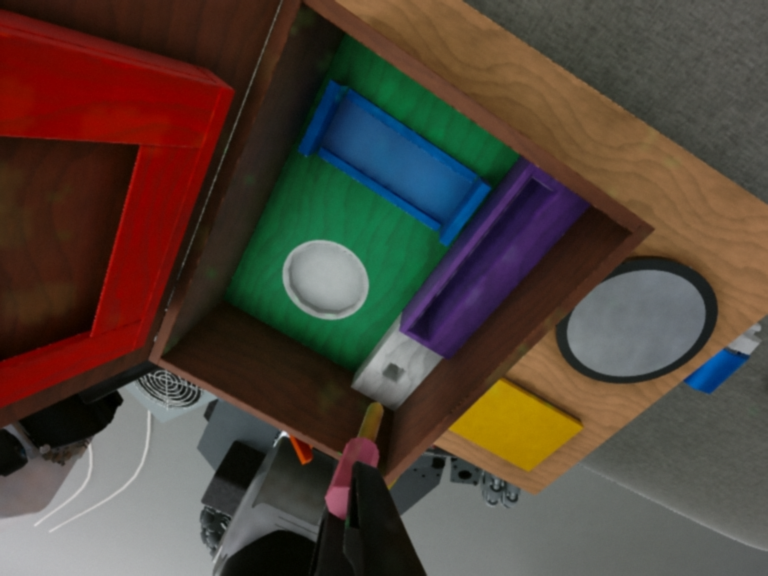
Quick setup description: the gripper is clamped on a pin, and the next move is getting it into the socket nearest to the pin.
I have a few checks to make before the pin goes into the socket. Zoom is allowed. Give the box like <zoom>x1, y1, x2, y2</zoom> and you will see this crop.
<zoom>310, 330, 480, 500</zoom>
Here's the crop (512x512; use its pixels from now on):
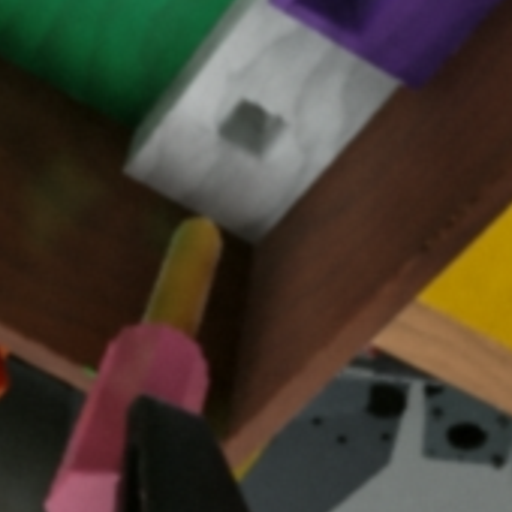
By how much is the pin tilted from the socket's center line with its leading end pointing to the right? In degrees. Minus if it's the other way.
3
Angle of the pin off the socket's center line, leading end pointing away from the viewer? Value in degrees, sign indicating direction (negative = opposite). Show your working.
If it were straight, the pin would be seen about 45° from end-on
It's seen about 32° from end-on
Its rear end leans 45 - 32 = 13° toward the viewer, so its leading end points away from the viewer
Answer: 13
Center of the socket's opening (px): (252, 129)
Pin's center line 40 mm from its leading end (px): (135, 433)
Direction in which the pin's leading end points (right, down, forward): [0.16, -0.24, 0.96]
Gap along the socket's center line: 21.9 mm
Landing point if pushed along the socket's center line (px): (223, 124)
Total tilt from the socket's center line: 13°
